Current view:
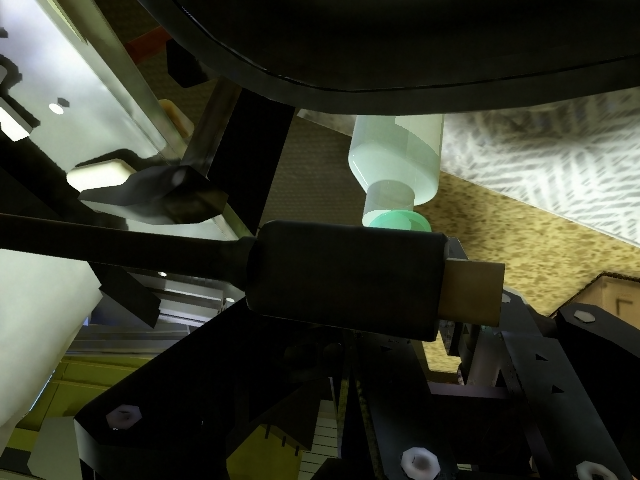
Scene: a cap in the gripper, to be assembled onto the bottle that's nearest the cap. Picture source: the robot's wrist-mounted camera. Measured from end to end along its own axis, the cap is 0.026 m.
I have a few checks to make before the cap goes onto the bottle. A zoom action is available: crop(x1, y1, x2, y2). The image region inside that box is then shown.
crop(340, 160, 470, 290)
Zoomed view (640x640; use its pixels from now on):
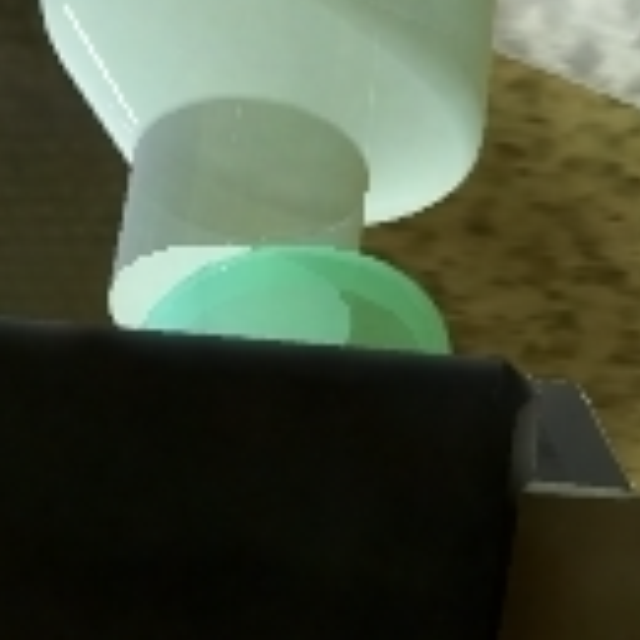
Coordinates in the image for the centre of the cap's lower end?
(287, 364)
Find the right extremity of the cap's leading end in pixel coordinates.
(448, 368)
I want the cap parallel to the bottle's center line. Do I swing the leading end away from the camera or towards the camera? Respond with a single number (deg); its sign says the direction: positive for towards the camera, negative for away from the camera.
+16.0
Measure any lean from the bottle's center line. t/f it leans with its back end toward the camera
true
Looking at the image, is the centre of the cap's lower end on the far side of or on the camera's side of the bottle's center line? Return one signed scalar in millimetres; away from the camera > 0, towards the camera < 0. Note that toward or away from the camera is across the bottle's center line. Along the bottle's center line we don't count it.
-3.1
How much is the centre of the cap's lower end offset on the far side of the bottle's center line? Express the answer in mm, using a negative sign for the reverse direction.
-3.1
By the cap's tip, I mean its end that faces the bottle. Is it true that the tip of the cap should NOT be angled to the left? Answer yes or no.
yes
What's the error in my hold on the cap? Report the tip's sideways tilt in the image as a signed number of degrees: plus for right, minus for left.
-9.5°
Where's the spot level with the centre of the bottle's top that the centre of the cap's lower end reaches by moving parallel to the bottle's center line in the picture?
(295, 299)
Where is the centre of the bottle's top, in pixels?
(228, 314)
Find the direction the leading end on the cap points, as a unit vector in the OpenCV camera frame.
[0.03, -0.69, 0.73]
